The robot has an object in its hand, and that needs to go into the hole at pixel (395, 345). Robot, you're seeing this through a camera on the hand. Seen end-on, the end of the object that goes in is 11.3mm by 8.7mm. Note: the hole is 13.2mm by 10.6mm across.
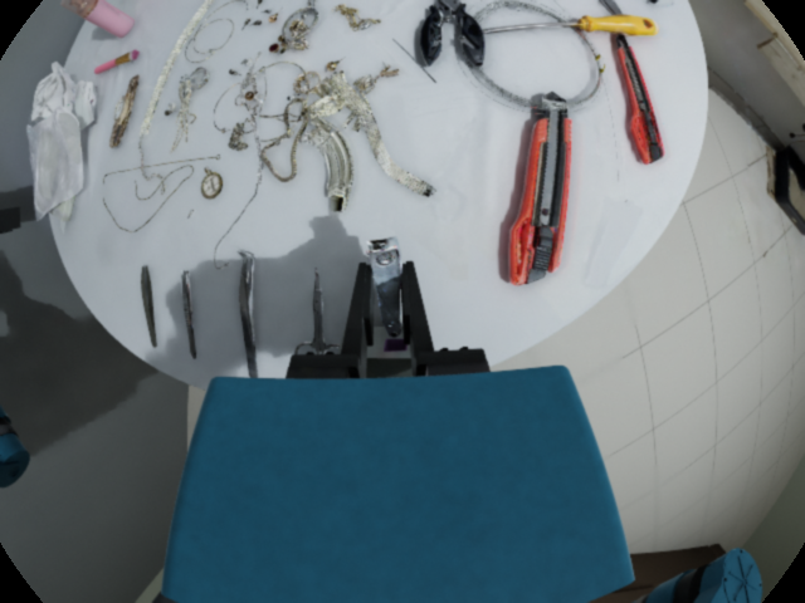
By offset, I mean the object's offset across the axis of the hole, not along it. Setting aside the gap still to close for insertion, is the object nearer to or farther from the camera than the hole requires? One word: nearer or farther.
farther
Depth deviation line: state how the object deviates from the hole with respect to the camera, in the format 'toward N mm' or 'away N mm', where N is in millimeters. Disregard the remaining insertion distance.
away 9.6 mm
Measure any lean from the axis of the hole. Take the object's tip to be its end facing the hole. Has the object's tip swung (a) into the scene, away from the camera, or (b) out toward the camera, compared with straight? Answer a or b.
a
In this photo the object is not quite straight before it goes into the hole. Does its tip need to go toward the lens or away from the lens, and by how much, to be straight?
Toward the lens, 9°
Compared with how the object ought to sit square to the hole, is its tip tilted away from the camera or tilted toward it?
Away from the camera
